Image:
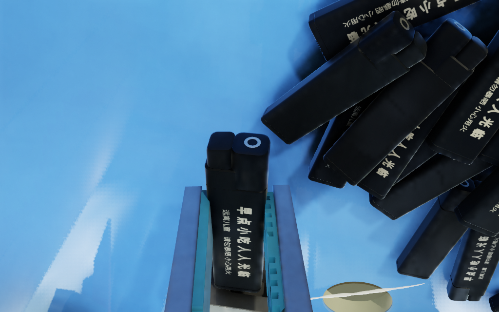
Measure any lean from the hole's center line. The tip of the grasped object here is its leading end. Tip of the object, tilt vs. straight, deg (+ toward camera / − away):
12.3°
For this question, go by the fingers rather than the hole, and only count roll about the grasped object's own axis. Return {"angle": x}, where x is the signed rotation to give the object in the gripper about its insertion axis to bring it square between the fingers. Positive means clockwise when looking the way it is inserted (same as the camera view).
{"angle": -9.3}
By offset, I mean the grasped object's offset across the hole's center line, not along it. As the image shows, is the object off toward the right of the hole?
No
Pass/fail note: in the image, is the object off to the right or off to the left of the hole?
Off to the left
